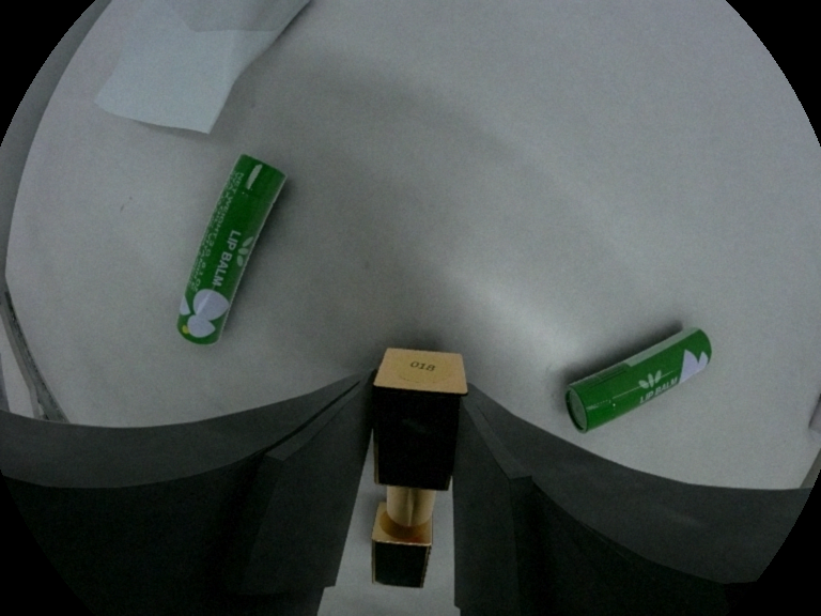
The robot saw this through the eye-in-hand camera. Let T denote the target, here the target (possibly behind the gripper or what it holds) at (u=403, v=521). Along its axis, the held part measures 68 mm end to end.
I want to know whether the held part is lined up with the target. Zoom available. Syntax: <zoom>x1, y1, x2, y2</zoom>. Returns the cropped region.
<zoom>250, 320, 510, 580</zoom>
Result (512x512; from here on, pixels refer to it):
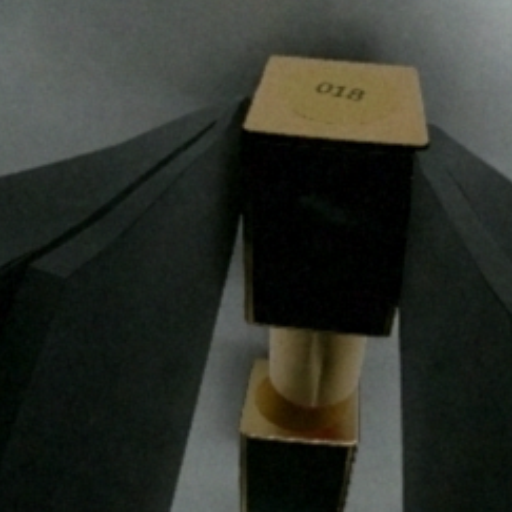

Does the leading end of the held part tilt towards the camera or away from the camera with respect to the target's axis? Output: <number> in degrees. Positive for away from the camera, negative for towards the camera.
9

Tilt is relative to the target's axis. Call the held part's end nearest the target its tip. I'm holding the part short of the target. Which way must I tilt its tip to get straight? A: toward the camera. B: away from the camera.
A

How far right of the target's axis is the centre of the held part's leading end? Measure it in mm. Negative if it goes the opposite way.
1.9

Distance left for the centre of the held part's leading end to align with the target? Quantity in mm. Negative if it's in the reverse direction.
1.9

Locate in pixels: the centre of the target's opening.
(302, 398)

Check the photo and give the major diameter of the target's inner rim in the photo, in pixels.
95

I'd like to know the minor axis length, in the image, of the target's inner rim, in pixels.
64

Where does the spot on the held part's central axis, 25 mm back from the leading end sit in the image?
(320, 308)

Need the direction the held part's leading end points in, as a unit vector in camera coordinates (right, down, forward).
[-0.06, 0.96, 0.28]

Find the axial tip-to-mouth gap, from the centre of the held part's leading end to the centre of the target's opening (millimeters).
4.5

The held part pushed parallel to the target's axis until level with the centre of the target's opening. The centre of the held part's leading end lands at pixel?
(311, 400)
